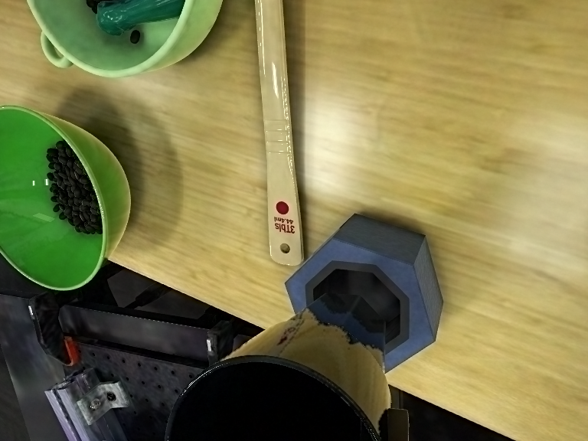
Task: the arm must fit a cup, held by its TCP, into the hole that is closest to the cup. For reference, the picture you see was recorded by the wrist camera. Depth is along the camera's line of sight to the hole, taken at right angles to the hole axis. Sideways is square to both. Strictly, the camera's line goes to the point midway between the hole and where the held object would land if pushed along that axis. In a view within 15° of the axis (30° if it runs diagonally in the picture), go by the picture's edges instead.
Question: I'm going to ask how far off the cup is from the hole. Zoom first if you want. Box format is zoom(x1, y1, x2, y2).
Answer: zoom(180, 131, 490, 441)
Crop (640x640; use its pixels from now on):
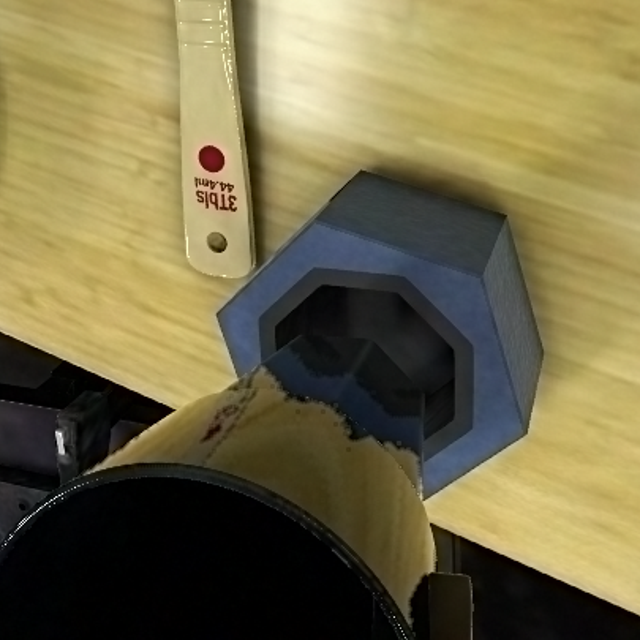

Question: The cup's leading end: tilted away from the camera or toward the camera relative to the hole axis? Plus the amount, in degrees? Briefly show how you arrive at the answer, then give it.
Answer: If it were straight, the cup would be seen about 38° from end-on
It's seen about 22° from end-on
Its back end leans 38 - 22 = 16° toward the camera, so its leading end points away from the camera
So: 16° away

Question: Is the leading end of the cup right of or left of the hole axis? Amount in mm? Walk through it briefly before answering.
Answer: Leading end at (336, 421), hole at (361, 371)
Gap along the axis ≈ 29.4 mm
Pushed straight in, it lands at (363, 371)
Its miss has a component of 1.4 px right
Scale that way ≈ 3.19 px/mm
Offset = 1.4 / 3.19 = 0.4 mm
So: 0.4 mm right

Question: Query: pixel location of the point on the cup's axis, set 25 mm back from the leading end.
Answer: (319, 452)

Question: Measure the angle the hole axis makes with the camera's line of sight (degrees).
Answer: 34

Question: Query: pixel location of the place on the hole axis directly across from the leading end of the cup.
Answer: (334, 421)
